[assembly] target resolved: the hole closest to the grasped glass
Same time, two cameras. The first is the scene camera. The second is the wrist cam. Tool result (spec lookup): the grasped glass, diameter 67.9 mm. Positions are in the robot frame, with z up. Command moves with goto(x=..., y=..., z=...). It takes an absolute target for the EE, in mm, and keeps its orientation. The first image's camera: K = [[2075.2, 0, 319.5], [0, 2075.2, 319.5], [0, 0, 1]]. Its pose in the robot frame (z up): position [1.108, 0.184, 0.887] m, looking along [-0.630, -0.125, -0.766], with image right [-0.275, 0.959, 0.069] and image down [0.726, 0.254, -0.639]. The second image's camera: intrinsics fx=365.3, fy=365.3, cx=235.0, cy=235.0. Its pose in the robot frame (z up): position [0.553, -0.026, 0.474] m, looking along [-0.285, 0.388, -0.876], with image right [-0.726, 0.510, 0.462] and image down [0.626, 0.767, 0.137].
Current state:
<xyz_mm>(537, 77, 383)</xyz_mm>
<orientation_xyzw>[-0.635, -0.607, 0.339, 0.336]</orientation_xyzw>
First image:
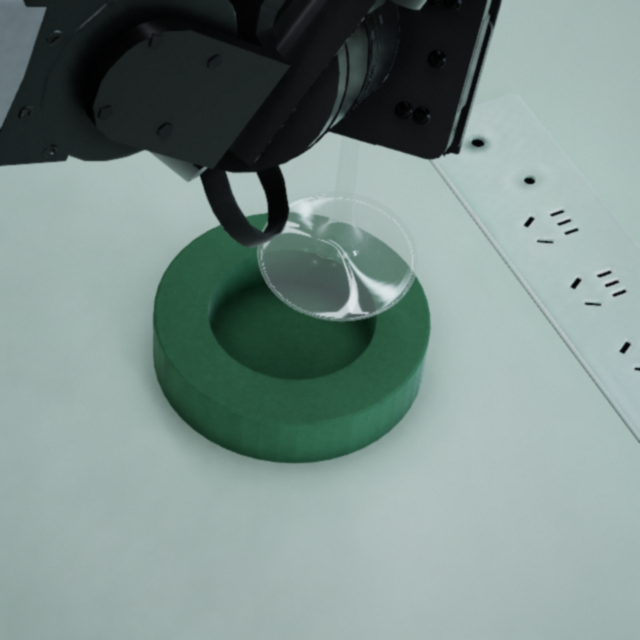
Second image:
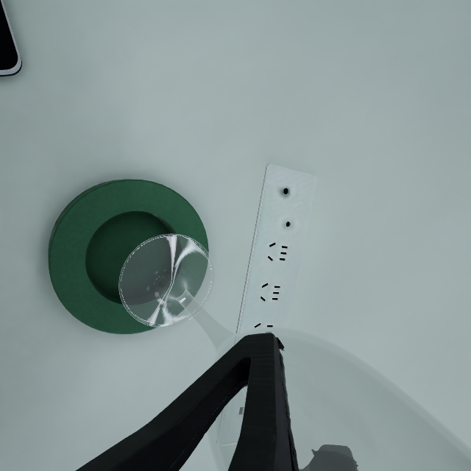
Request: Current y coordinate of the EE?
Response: 77
